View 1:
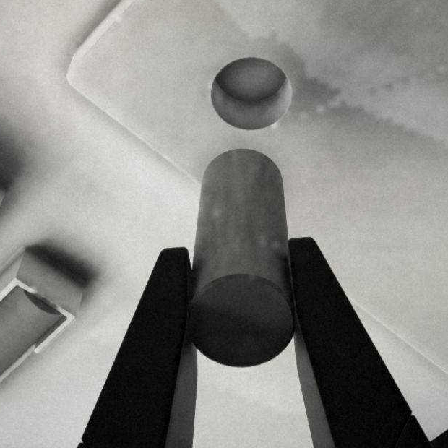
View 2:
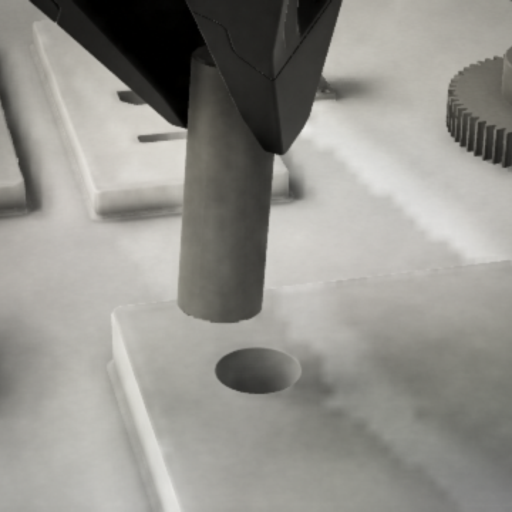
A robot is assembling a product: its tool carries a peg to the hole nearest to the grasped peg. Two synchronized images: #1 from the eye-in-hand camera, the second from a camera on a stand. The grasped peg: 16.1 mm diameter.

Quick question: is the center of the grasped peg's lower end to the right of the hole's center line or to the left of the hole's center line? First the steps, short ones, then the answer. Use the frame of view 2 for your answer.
Leading end at [219, 306], hole at [258, 369]
Gap along the axis ≈ 19.2 mm
Pushed straight in, it lands at [219, 391]
Its miss has a component of 38.4 px to the left
Scale that way ≈ 5.09 px/mm
Offset = 38.4 / 5.09 = 7.5 mm
Answer: Left

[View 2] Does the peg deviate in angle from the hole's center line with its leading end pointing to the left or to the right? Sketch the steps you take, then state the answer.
Leading end at [219, 306]
30 mm back along its center line: [229, 156]
If it were straight, that would be at [218, 163]
The difference has a component of 10.8 px to the right
At about 5.51 px/mm, that's 10.8 / 5.51 = 2.0 mm
Its rear end leans asin(2.0 / 30) = 4° that way, so its leading end points to the left
Answer: Left

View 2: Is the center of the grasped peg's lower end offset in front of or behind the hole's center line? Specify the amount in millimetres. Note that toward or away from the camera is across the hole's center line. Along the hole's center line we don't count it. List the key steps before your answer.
View 2: leading end at [219, 306], hole at [258, 369]
View 1: leading end at [242, 185], hole at [251, 94]
Let g be the gap along the axis, d the offset away from view 2's camera, and s the offset to the right in view 2
s ≈ -7.5 mm
In view 2 it looks 11.9 mm out along the axis: 0.84 g + 0.54 d + 0.01 s = 11.9
In view 1 it looks 17.8 mm out along the axis: 0.44 g - 0.77 d - 0.47 s = 17.8
Solving: g = 19.1 mm, d = -7.6 mm
Answer: In front, 7.6 mm

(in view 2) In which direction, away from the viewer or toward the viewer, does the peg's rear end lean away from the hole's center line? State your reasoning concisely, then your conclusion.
If it were straight, the peg would be seen about 59° from end-on
It's seen about 66° from end-on
Its rear end leans 66 - 59 = 7° away from the viewer, so its leading end points toward the viewer
Answer: Away
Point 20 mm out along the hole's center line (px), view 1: [252, 140]
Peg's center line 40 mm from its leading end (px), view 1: [241, 290]
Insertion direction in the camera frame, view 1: [-0.03, -0.50, 0.87]
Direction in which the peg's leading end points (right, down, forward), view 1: [-0.02, -0.38, 0.92]
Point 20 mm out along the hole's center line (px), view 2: [259, 282]
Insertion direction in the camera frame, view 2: [-0.03, 0.87, 0.48]
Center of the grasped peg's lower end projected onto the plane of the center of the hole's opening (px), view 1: [241, 138]
